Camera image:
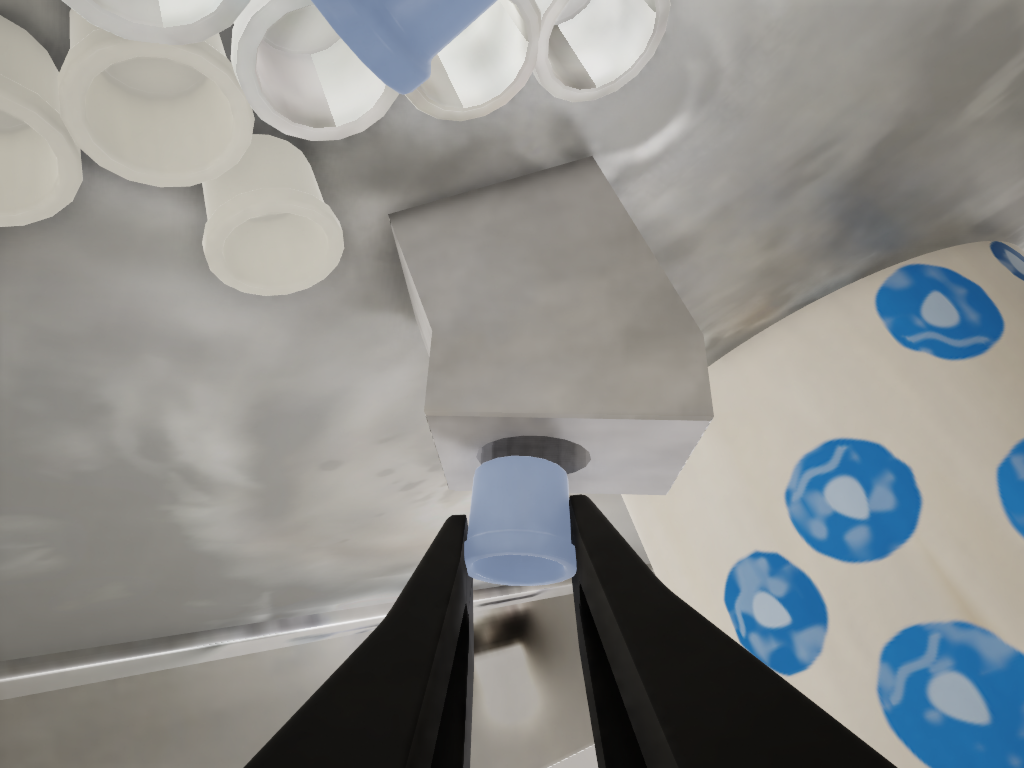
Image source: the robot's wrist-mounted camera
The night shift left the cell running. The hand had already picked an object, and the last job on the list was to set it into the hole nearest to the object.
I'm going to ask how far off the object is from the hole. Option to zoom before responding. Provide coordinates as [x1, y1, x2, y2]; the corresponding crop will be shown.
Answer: [340, 340, 600, 600]
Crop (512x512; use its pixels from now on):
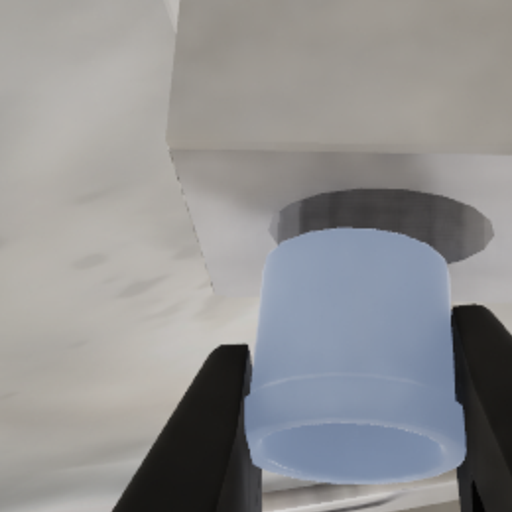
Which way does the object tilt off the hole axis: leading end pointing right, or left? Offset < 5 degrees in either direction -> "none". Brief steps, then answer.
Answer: Leading end at (356, 266)
10 mm back along its center line: (353, 372)
If it were straight, that would be at (353, 375)
The difference has a component of 0.4 px left
At about 11.56 px/mm, that's 0.4 / 11.56 = 0.0 mm
Its back end leans asin(0.0 / 10) = 0° that way
Answer: none
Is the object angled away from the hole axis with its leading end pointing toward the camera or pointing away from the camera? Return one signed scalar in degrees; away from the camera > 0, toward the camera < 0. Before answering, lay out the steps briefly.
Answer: If it were straight, the object would be seen about 70° from end-on
It's seen about 66° from end-on
Its back end leans 70 - 66 = 4° toward the camera, so its leading end points away from the camera
Answer: 4
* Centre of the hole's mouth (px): (381, 233)
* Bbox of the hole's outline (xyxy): [268, 188, 494, 271]
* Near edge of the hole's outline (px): (382, 187)
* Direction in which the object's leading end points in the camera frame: [0.03, -0.84, 0.54]
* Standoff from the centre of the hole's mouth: 3.3 mm
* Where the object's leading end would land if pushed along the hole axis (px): (356, 232)
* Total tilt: 4 degrees
